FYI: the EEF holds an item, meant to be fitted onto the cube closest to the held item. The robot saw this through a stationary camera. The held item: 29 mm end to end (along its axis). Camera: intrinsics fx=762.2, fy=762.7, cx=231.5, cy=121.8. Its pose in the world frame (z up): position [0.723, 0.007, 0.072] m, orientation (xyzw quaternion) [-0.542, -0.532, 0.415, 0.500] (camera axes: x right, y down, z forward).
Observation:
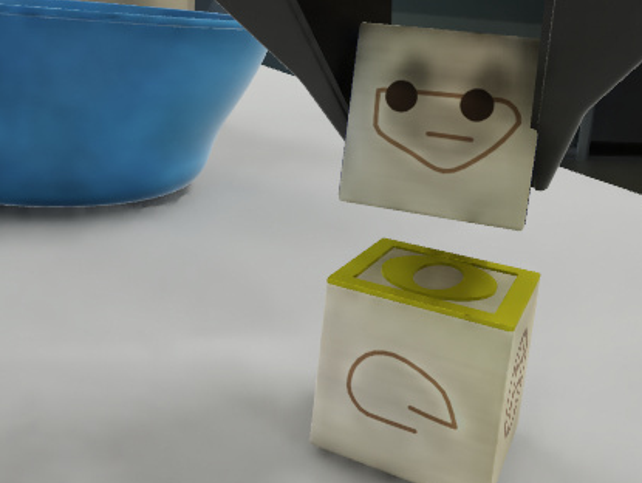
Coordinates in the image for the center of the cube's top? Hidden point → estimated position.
(438, 275)
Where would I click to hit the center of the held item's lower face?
(434, 202)
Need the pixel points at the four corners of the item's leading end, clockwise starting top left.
(336, 201), (365, 179), (519, 203), (524, 232)
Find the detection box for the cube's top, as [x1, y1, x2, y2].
[324, 236, 542, 327]
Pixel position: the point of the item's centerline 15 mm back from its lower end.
(445, 117)
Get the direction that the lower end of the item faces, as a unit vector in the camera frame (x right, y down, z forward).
[-0.11, 0.99, 0.09]
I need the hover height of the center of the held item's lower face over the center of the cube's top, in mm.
10.9 mm
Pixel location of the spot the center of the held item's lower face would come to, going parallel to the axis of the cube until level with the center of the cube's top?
(426, 261)
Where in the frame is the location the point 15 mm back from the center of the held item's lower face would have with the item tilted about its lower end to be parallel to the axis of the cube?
(444, 117)
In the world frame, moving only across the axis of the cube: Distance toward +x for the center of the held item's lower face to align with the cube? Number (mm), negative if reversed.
6.7
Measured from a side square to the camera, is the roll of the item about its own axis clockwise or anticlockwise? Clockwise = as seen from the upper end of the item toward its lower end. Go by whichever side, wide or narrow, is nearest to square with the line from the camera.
clockwise
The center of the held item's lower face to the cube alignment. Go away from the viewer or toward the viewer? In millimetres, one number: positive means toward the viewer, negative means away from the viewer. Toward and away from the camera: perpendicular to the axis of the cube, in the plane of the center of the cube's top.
6.3
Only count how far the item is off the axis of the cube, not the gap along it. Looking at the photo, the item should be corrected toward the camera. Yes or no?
Yes
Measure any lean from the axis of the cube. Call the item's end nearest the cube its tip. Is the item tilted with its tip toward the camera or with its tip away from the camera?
It's tilted 4° with its tip toward the camera.
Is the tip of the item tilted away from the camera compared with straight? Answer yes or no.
no
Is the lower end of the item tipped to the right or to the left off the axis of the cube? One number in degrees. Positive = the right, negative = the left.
0
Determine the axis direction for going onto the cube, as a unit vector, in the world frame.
[0.00, 0.00, -1.00]
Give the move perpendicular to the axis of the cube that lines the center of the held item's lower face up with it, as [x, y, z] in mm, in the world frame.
[6.7, -0.2, 0.0]
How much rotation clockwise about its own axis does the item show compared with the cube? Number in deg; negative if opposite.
-10
